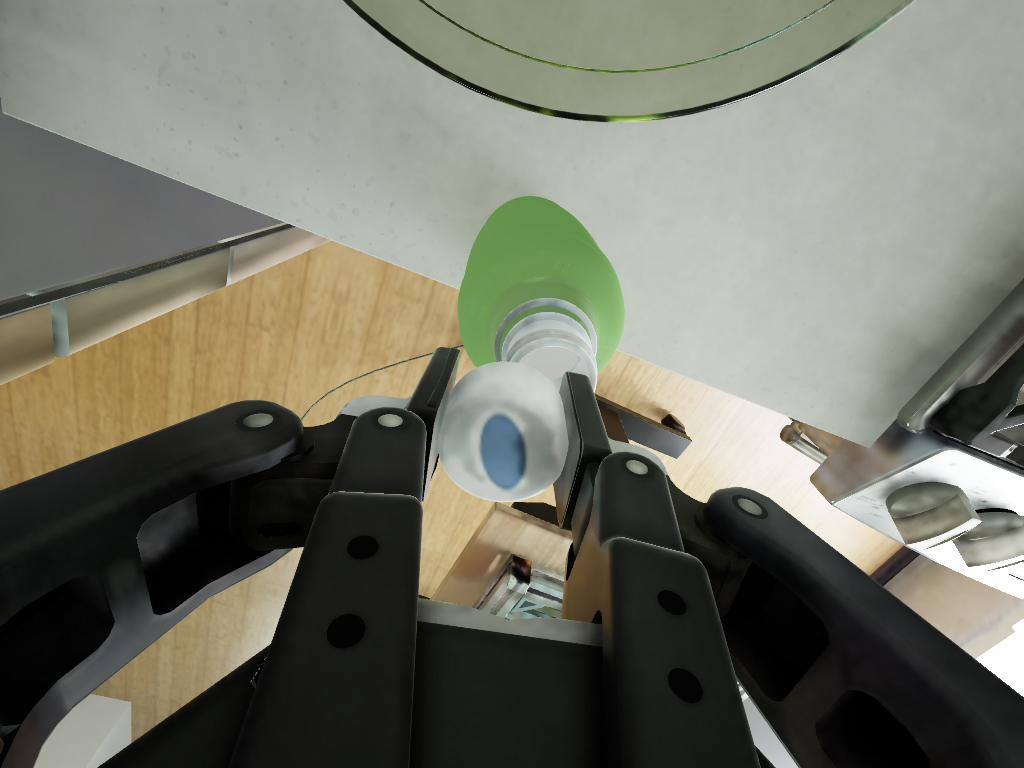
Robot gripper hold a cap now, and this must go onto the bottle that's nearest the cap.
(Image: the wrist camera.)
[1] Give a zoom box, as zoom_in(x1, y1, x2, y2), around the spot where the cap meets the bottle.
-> zoom_in(340, 240, 650, 550)
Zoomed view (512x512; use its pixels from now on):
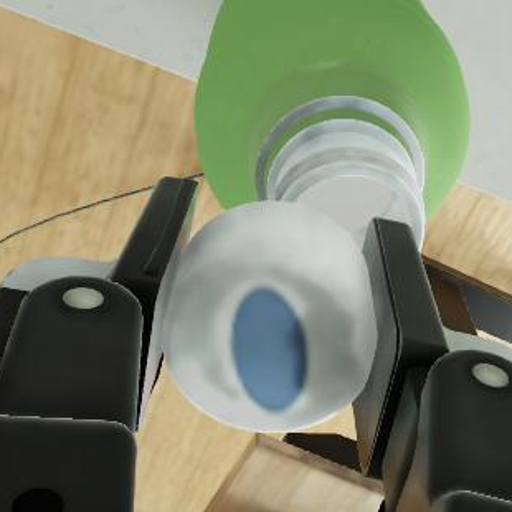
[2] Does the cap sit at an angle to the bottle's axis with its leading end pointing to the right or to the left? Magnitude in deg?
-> 0.2° right
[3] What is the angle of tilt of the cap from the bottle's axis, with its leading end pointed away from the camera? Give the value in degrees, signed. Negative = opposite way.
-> 0.9
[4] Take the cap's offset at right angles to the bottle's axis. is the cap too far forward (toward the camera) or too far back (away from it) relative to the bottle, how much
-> too far back, 1.7 mm
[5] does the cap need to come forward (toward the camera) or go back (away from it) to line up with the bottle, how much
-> forward, 1.7 mm
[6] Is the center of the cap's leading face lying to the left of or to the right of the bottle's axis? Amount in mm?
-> 12.7 mm left
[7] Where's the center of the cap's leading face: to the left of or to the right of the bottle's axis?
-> Left
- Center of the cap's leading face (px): [273, 288]
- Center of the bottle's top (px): [349, 236]
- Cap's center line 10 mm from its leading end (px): [270, 324]
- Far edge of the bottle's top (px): [350, 301]
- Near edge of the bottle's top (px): [347, 165]
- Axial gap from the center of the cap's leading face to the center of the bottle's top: 13.2 mm
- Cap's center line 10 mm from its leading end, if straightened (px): [271, 324]
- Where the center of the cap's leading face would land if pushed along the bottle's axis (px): [274, 248]
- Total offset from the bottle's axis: 12.8 mm
